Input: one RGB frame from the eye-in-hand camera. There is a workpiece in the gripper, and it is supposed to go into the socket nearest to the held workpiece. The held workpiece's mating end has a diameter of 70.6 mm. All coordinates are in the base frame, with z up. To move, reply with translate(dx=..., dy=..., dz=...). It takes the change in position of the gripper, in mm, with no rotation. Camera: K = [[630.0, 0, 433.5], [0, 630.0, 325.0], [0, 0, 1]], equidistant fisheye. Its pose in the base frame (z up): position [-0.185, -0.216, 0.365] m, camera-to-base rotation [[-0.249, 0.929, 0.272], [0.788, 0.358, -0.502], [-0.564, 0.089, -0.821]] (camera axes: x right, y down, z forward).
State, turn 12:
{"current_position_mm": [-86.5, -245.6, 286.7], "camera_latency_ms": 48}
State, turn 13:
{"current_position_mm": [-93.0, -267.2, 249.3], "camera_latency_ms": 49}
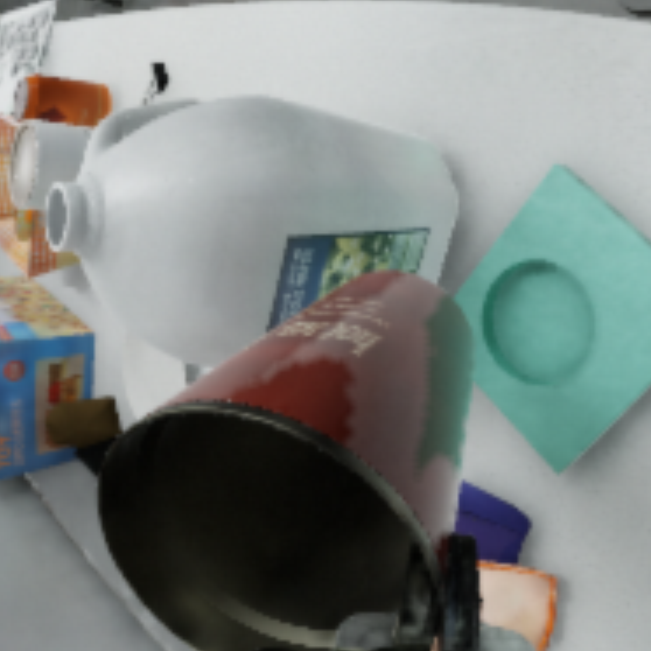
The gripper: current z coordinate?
249.3 mm
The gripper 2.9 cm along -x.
translate(dx=-29.0, dy=0.0, dz=0.0)
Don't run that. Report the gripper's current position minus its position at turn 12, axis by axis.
[-6.5, -21.6, -37.4]
